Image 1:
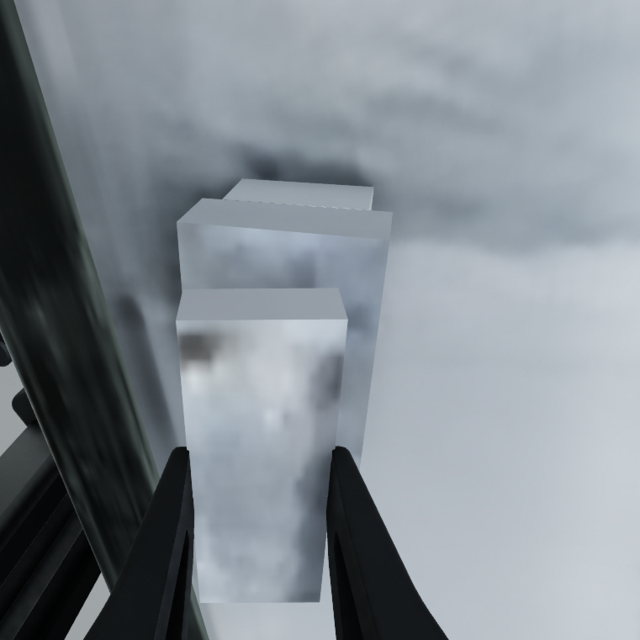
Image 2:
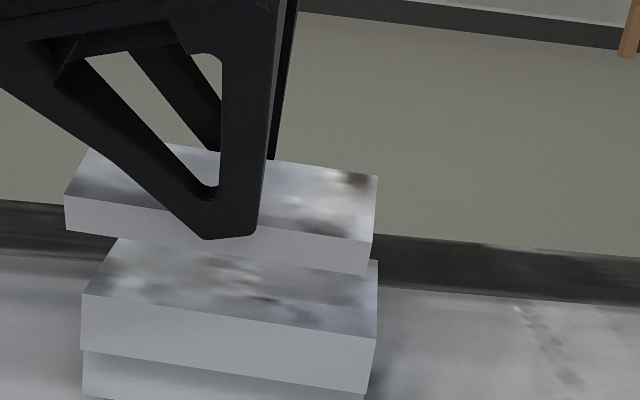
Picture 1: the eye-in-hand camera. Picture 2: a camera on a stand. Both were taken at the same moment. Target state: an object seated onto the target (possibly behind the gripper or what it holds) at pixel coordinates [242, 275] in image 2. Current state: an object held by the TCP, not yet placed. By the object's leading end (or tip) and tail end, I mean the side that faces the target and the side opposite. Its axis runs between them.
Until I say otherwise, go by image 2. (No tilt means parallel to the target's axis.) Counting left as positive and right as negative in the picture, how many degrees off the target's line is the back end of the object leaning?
2°
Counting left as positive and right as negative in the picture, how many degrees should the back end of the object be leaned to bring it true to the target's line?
-2°
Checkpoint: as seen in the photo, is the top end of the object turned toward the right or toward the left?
left
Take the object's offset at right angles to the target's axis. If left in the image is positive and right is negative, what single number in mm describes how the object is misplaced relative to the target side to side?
+6 mm
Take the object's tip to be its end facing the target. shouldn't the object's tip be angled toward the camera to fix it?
yes
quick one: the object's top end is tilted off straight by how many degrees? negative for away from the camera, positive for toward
+15°
